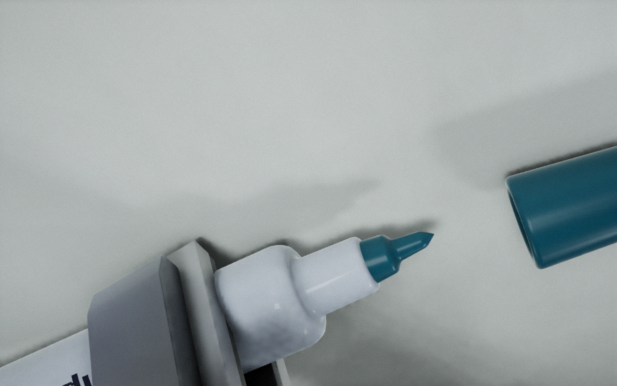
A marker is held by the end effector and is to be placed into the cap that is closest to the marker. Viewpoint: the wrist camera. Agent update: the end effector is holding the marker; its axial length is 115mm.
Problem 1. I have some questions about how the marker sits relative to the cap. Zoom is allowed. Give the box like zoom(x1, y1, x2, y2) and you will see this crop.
zoom(250, 50, 580, 380)
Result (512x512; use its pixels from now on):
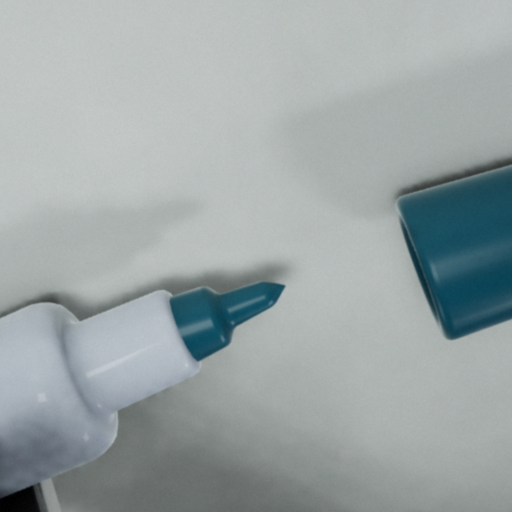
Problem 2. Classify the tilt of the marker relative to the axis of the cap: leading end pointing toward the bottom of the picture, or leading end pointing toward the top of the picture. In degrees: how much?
up, 5 deg
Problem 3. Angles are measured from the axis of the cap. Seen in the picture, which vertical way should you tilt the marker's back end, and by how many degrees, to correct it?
Up, 5°
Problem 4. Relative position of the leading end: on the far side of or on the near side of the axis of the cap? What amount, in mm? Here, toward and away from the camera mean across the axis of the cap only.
near side, 2.1 mm
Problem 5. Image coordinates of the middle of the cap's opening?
[418, 270]
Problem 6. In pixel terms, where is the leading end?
[286, 285]
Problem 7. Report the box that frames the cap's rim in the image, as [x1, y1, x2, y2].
[400, 218, 437, 322]
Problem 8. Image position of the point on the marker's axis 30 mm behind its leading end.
[41, 390]
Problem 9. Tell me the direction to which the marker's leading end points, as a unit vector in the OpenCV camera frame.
[0.89, -0.41, -0.21]
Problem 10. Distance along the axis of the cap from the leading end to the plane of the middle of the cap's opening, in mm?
13.6 mm
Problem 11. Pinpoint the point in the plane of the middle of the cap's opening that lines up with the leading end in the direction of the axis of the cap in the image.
[410, 244]
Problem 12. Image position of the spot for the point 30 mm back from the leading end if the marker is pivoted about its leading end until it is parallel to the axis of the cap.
[32, 368]
